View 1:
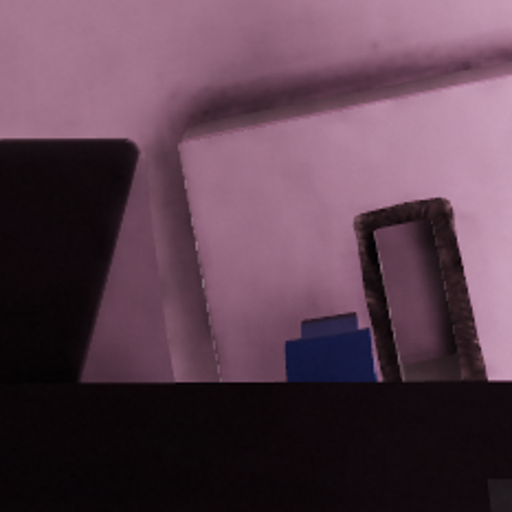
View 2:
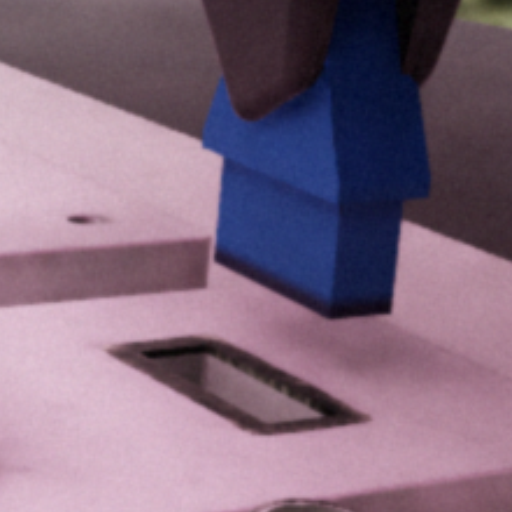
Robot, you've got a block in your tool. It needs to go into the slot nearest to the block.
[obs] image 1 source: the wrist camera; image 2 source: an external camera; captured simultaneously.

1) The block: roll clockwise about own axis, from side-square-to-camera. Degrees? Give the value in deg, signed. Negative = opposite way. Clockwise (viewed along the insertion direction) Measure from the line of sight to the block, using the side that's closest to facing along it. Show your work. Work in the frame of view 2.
Across its leading end, its midline runs from x=268, y=289 to x=330, y=283
Square to the camera, that would run from x=262, y=282 to x=336, y=290
So it's rolled about 35° counterclockwise
=> -35

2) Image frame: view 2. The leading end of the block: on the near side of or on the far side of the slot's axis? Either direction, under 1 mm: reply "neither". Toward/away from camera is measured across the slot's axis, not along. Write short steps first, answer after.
View 2: leading end at x=299, y=286, slot at x=235, y=382
View 1: leading end at x=341, y=399, slot at x=418, y=306
Let g be the gap along the axis, d the offset away from view 2's camera, and s the offset to the right in view 2
s ≈ 4.6 mm
In view 2 it looks 9.0 mm out along the axis: 0.95 g + 0.31 d = 9.0
In view 1 it looks 8.1 mm out along the axis: 0.3 g + 0.77 d - 0.56 s = 8.1
Solving: g = 5.7 mm, d = 11.7 mm
=> far side

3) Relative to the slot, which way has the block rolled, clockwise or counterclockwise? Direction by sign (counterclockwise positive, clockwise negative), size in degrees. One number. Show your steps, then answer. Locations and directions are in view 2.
Across its leading end, its midline runs from x=268, y=289 to x=330, y=283
Matched to the slot, that would run from x=269, y=289 to x=329, y=283
So it's rolled about 2° clockwise
=> -2

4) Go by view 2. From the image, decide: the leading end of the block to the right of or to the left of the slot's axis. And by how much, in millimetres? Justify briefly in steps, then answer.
Leading end at x=299, y=286, slot at x=235, y=382
Gap along the axis ≈ 5.6 mm
Pushed straight in, it lands at x=293, y=347
Its miss has a component of 54.1 px right
Scale that way ≈ 11.71 px/mm
Offset = 54.1 / 11.71 = 4.6 mm
=> right, 4.6 mm

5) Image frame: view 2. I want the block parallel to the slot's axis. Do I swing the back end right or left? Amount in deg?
0°

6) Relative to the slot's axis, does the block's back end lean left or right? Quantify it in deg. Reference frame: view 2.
0°
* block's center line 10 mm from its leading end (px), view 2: x=310, y=175
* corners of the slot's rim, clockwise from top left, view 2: x=136, y=351, x=207, y=344, x=341, y=414, x=266, y=424
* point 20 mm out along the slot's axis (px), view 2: x=258, y=149
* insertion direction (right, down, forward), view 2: [-0.06, 0.96, 0.27]
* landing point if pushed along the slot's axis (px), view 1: x=340, y=381
